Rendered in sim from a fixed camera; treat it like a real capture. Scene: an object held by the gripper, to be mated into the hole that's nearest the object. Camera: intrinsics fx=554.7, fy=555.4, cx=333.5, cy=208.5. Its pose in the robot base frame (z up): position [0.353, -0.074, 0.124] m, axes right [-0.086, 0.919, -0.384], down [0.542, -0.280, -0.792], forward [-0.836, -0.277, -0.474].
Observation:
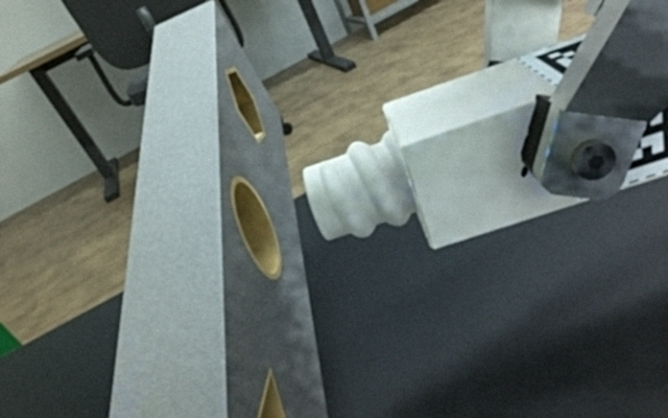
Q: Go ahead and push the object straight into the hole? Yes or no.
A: No. Swing the object's tail end 3° toward the top of the picture and 3° to the near side, pivoting on its leading end. Then push it straight in.
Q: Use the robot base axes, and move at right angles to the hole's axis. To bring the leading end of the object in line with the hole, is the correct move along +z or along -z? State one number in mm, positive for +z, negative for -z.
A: 0
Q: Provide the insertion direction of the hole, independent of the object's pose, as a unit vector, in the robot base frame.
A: [0.14, -0.99, 0.00]
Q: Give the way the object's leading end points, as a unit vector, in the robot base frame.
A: [0.16, -0.98, 0.06]
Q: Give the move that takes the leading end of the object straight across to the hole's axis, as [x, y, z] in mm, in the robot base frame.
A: [0.5, 0.1, 0.3]
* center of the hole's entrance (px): [257, 227]
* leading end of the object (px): [315, 204]
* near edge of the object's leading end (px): [310, 206]
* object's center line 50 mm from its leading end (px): [499, 143]
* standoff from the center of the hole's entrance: 17 mm
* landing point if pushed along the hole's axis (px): [258, 227]
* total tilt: 4°
